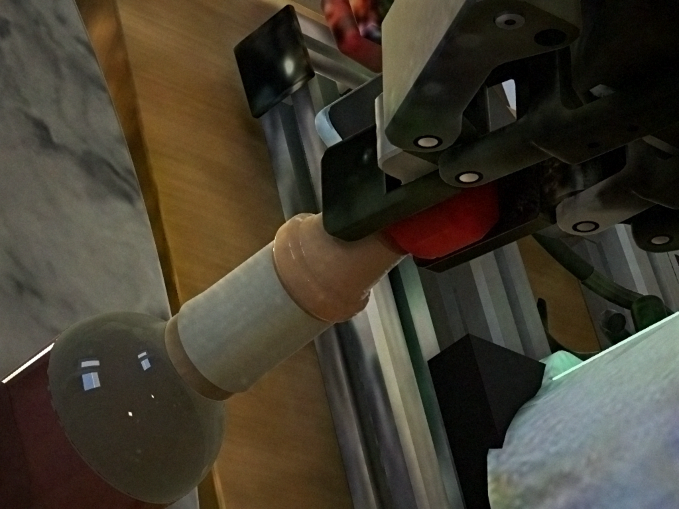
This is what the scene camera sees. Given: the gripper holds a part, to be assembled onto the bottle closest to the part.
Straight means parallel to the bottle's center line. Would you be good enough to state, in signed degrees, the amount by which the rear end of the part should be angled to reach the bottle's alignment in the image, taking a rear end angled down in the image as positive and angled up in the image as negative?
-8.7°
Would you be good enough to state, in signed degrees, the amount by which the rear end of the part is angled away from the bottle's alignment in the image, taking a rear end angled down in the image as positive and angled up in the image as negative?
+8.7°
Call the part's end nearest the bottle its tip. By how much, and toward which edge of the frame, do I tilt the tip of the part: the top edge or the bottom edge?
8.7° toward the bottom edge
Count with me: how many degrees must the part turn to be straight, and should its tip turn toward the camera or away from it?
10.8 degrees, toward the camera.
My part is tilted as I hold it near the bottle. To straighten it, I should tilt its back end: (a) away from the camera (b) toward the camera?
a
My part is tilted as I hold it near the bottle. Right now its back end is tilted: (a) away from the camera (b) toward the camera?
b
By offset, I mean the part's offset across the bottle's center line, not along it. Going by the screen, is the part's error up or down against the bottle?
The error is down on the screen.
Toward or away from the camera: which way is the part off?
Away from the camera
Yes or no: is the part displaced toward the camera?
No
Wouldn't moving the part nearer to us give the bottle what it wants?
Yes
